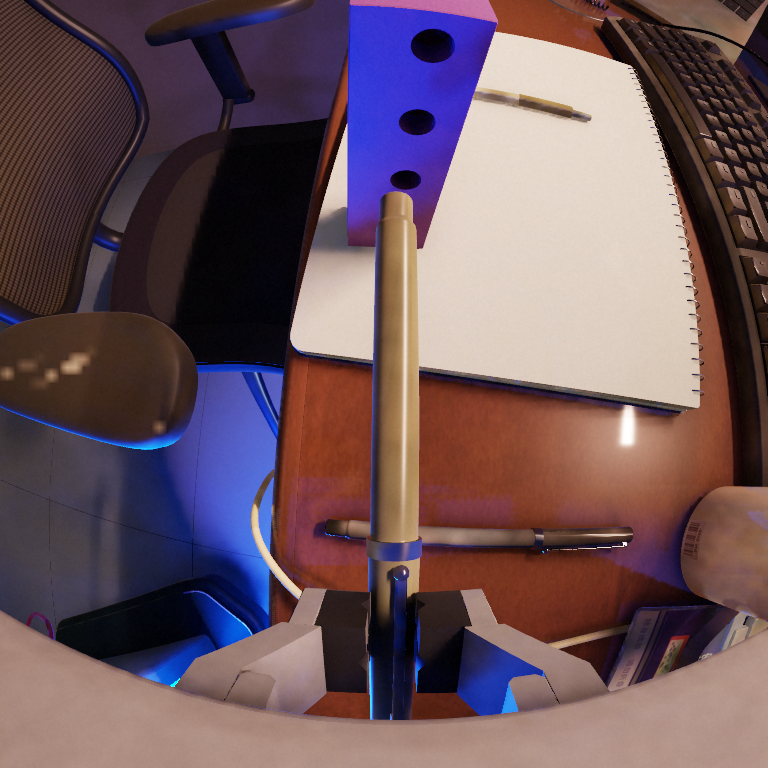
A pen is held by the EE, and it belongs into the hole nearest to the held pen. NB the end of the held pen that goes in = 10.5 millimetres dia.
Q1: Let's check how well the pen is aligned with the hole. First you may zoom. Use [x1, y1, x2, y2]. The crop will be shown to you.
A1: [270, 10, 570, 310]
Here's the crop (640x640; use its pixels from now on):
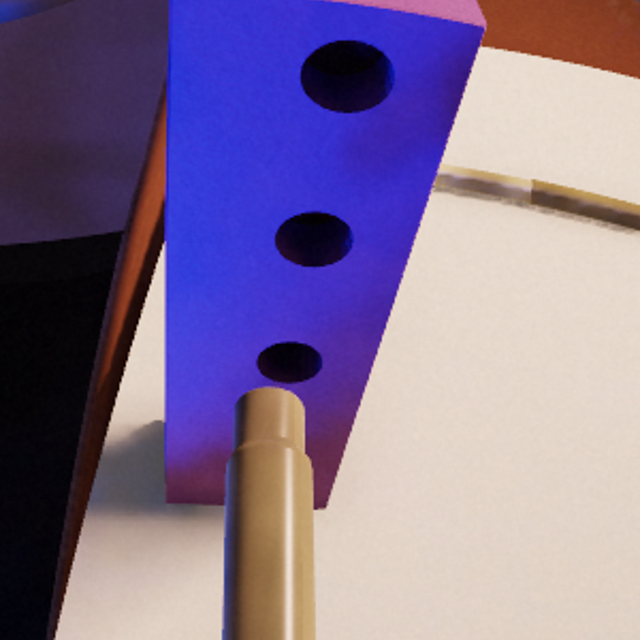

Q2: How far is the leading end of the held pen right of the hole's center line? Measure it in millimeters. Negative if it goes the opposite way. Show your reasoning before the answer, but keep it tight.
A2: Leading end at [268, 406], hole at [314, 240]
Gap along the axis ≈ 33.4 mm
Pushed straight in, it lands at [267, 241]
Its miss has a component of 47.0 px left
Scale that way ≈ 6.7 px/mm
Offset = 47.0 / 6.7 = 7.0 mm
=> -7.0

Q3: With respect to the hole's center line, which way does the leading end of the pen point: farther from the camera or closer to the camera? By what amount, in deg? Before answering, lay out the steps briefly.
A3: Leading end at [268, 406]
20 mm back along its center line: [269, 537]
If it were straight, that would be at [269, 538]
The difference has a component of 0.6 px closer to the camera
At about 4.06 px/mm, that's 0.6 / 4.06 = 0.1 mm
Its rear end leans asin(0.1 / 20) = 0° that way
=> 0°
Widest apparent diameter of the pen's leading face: 70 px
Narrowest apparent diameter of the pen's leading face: 42 px
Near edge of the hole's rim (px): [313, 211]
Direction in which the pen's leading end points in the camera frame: [0.01, -0.98, 0.20]
